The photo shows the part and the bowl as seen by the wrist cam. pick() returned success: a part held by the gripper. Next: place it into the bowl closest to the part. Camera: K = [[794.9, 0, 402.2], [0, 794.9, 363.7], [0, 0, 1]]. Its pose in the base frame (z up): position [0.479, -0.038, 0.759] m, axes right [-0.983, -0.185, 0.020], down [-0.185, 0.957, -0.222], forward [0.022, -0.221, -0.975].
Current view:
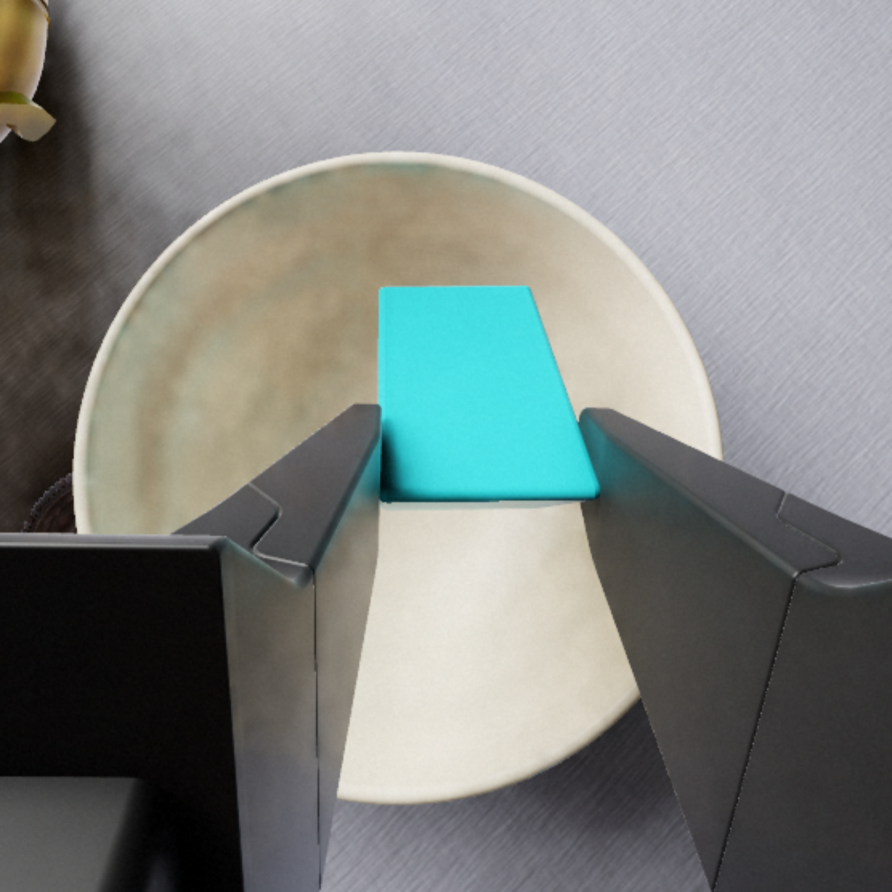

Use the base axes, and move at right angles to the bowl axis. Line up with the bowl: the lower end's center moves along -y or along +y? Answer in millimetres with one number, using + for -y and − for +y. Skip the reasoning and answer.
-11.0

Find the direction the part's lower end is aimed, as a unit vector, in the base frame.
[0.00, 0.00, -1.00]

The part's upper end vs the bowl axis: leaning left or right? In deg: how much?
0°

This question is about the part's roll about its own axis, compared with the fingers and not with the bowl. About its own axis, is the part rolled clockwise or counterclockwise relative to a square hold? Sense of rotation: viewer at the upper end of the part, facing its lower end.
Counterclockwise

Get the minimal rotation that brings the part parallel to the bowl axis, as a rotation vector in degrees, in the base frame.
[0, 0, 0]

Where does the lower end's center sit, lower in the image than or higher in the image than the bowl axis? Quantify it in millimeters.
9.3 mm higher

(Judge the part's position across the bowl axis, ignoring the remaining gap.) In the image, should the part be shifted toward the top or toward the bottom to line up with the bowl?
Toward the bottom

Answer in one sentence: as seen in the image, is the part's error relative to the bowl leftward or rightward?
Its error is rightward.

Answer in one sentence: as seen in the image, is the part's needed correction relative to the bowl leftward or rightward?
Its needed correction is leftward.
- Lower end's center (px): [457, 395]
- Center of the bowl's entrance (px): [401, 448]
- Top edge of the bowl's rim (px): [401, 160]
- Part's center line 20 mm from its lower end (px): [468, 372]
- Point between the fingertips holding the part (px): [465, 441]
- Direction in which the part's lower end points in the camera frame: [-0.02, 0.23, 0.97]
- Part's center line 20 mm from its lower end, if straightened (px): [469, 372]
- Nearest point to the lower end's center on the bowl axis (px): [401, 446]
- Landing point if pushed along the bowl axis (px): [456, 398]
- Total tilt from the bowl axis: 0°
